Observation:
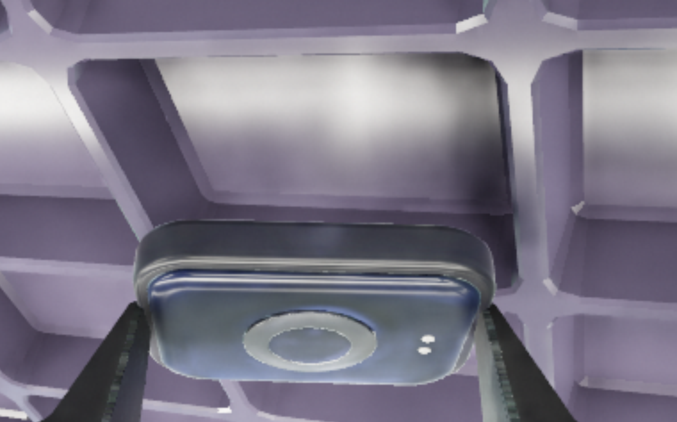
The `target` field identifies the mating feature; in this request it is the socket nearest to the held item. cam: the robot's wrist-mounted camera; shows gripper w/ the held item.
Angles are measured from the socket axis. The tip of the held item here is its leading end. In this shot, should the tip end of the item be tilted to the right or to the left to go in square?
It should be tilted to the right.
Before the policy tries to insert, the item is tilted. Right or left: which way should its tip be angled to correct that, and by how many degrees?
Right, 14 degrees
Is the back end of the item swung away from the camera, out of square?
Yes
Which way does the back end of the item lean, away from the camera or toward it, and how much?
Away from the camera, 2 degrees.
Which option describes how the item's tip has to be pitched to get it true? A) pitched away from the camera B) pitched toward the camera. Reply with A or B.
A
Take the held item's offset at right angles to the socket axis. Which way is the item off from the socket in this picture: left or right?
right
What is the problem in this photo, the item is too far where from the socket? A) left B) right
B
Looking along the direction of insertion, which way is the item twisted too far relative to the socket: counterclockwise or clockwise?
clockwise
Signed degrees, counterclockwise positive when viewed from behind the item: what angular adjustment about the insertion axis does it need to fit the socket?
+16
